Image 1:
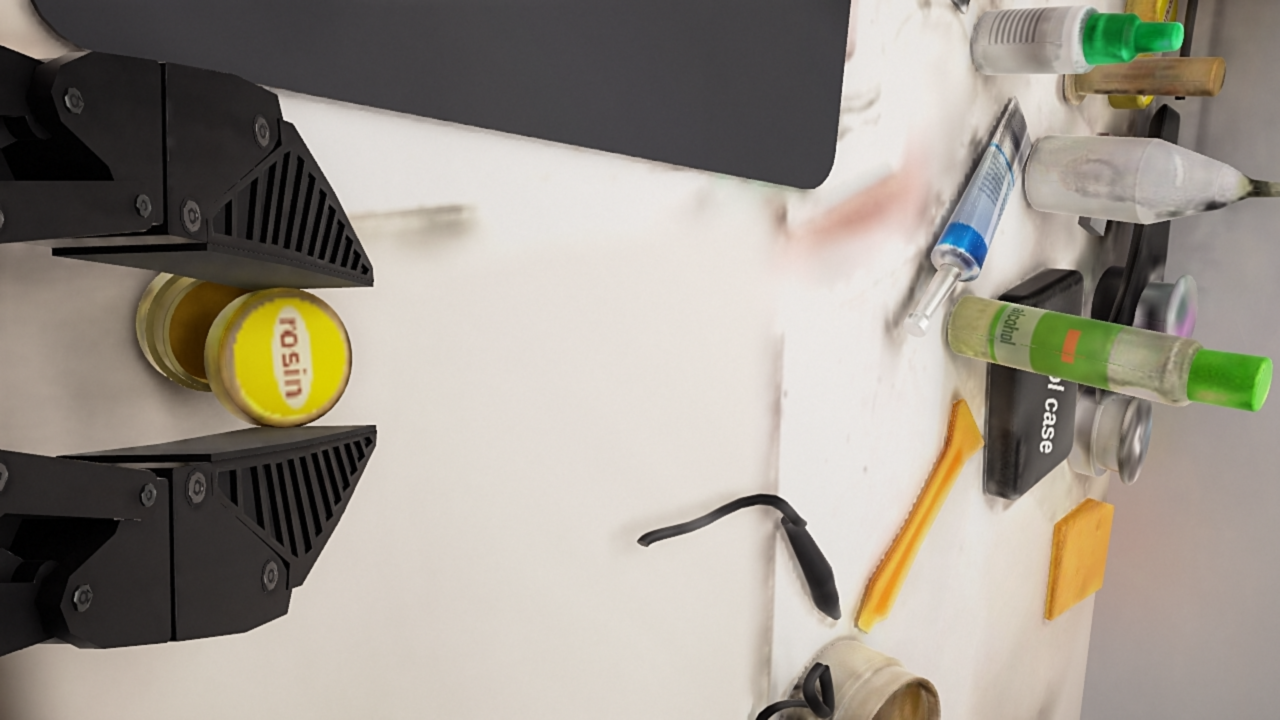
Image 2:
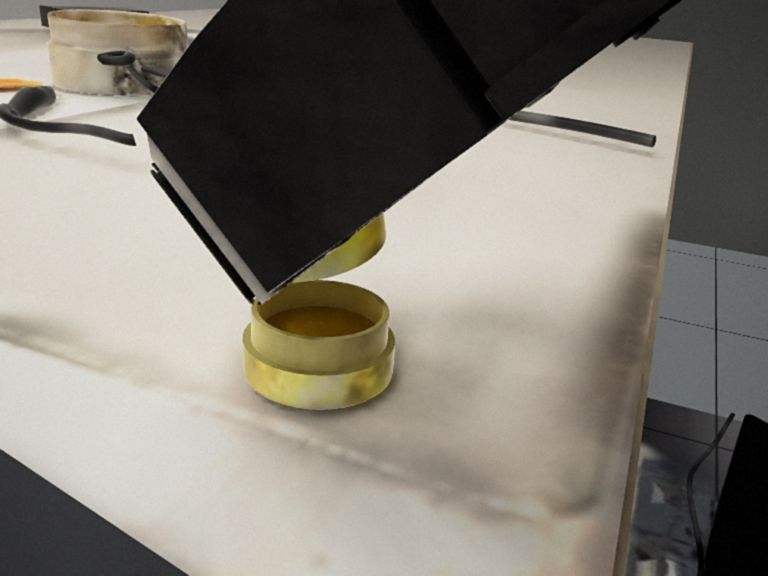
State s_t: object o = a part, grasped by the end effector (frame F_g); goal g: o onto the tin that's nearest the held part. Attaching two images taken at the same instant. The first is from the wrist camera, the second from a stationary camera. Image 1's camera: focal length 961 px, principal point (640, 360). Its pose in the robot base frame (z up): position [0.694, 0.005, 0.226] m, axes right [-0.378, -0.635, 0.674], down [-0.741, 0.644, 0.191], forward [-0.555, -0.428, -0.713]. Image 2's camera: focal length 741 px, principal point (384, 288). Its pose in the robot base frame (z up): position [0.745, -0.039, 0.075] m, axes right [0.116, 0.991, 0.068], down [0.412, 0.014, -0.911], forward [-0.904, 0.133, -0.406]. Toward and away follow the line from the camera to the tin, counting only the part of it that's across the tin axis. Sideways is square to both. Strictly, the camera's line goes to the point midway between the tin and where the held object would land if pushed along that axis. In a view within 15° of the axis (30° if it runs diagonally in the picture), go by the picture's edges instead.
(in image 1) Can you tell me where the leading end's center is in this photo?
(273, 358)
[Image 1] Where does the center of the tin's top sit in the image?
(227, 331)
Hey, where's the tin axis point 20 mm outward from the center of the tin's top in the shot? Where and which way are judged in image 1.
(263, 348)
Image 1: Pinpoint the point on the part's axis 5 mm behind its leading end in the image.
(284, 357)
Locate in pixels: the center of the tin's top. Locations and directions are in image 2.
(320, 307)
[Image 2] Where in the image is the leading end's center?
(310, 242)
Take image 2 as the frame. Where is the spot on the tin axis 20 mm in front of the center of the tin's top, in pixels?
(324, 208)
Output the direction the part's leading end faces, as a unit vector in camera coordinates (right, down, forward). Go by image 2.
[0.11, 0.84, 0.53]
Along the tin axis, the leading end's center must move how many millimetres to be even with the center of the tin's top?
10.8 mm
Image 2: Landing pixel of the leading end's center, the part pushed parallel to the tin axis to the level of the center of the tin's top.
(309, 292)
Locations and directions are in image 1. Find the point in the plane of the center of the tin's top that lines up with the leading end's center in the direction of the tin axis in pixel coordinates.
(254, 349)
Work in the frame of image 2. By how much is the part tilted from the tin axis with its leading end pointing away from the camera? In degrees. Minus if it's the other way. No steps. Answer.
7
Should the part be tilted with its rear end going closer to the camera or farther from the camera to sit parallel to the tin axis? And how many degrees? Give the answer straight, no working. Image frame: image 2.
farther, 7°
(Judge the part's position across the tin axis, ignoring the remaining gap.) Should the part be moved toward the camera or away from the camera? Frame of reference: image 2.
toward the camera
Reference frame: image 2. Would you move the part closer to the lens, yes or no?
Yes
